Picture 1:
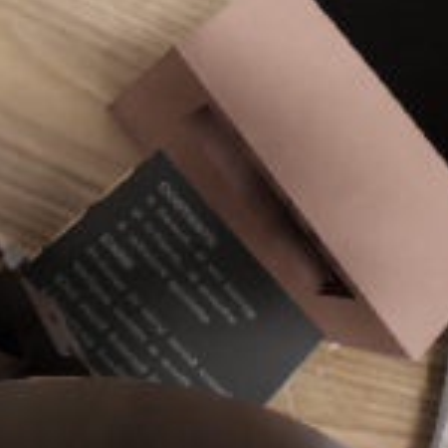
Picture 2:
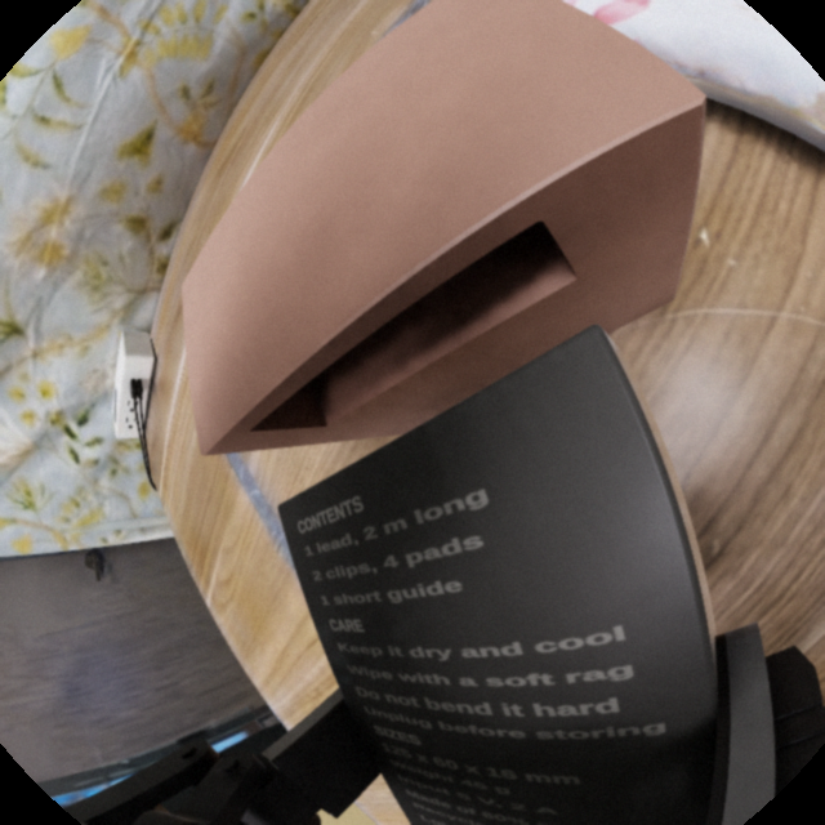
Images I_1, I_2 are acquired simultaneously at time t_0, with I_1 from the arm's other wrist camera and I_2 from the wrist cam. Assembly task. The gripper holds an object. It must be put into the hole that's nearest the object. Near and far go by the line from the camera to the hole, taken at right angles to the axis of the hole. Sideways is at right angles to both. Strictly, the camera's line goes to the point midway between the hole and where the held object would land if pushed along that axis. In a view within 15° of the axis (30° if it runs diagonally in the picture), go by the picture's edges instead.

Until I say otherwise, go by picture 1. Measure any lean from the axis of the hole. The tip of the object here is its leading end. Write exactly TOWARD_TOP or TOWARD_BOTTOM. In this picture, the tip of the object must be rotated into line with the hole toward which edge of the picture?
TOWARD_BOTTOM
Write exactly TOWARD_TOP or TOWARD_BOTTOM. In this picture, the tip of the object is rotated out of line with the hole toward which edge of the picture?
TOWARD_TOP
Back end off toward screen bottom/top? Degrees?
Toward screen bottom, 3°
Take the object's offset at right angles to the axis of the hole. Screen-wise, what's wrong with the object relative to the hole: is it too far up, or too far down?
It's too far down on the screen.
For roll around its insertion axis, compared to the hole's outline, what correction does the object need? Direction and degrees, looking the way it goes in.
Clockwise 3°
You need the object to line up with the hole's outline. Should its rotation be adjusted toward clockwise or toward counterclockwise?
It should be adjusted toward clockwise.
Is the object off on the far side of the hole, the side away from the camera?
No
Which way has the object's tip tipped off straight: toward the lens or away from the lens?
Away from the lens, by 3°.
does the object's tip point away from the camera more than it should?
yes
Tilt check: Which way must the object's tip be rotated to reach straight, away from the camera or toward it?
The tip must be rotated 3° toward the camera.
